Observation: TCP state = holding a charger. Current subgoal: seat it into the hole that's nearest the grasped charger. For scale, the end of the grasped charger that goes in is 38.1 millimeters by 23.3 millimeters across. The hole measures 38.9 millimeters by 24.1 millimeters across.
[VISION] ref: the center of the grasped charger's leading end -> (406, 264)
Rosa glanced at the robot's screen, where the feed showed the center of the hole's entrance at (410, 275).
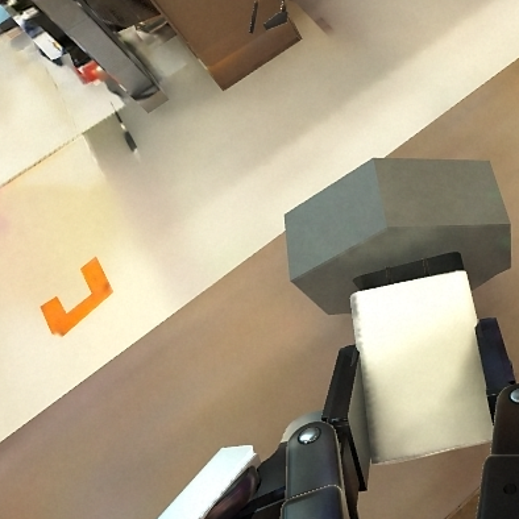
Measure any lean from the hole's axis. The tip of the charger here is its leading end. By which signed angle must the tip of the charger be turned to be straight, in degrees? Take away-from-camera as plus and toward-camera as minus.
+2.5°
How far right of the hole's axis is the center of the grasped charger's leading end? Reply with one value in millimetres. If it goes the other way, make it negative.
-0.5
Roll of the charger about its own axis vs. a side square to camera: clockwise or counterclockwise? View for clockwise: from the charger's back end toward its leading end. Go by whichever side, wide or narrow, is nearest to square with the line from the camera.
counterclockwise
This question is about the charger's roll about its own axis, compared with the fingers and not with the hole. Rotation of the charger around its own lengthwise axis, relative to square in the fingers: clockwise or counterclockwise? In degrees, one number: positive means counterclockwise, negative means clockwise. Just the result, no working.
-1.7
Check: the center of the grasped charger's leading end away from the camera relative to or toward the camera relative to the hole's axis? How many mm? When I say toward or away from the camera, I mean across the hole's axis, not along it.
toward, 12.4 mm
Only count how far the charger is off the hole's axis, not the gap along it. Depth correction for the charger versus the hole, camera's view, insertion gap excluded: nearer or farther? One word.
farther
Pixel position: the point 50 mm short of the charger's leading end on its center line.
(436, 426)
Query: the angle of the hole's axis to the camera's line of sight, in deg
70.6°
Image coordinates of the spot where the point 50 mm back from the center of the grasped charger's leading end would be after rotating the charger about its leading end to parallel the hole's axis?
(440, 425)
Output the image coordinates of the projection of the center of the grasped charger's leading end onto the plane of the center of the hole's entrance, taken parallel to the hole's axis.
(406, 263)
